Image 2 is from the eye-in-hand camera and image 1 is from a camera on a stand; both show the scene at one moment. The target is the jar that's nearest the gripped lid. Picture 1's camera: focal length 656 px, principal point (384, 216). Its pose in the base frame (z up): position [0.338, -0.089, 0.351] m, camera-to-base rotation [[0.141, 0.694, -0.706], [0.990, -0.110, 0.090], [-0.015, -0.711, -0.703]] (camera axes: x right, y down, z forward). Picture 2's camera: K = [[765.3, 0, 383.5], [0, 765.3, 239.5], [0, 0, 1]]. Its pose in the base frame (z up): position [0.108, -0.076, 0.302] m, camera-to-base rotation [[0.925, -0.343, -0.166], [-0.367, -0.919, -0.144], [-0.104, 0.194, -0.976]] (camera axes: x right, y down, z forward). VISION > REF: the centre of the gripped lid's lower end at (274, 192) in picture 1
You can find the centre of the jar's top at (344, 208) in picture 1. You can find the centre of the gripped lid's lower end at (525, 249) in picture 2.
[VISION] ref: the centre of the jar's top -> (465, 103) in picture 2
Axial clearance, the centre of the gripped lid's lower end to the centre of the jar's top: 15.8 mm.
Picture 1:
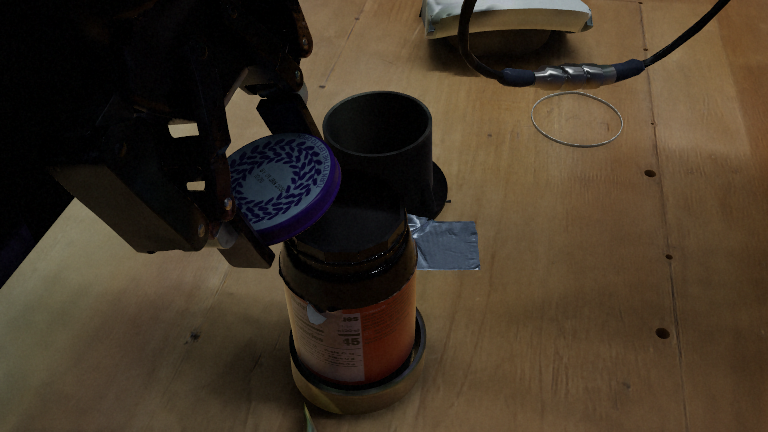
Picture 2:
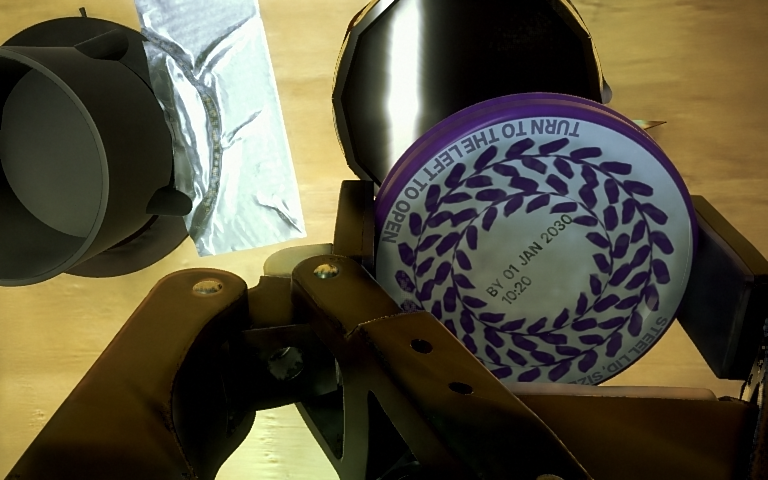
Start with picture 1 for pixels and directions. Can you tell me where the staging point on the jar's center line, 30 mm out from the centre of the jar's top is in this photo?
(340, 160)
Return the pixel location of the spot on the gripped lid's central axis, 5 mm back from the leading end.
(269, 185)
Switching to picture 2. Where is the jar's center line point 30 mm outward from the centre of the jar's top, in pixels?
(465, 106)
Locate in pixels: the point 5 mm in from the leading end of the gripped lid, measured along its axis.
(529, 260)
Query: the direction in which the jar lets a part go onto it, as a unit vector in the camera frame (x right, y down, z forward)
[0.10, -0.19, 0.98]
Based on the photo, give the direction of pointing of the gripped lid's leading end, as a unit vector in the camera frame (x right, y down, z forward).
[0.00, -0.42, 0.91]
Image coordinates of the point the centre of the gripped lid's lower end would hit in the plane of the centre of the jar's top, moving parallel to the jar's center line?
(519, 235)
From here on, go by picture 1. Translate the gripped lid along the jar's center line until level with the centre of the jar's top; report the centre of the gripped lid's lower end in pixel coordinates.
(278, 217)
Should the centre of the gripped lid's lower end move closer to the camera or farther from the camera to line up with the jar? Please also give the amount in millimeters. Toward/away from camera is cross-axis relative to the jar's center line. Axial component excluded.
Farther, 0.3 mm
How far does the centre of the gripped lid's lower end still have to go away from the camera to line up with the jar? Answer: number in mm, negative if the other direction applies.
0.3
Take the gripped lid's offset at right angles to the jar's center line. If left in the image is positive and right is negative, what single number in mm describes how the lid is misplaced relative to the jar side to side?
+32.3 mm
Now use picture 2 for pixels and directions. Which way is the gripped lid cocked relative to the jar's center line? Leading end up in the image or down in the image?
Up
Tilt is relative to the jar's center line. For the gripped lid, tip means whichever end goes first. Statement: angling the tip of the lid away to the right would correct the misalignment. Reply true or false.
true
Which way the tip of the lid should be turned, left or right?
It should be turned to the right.
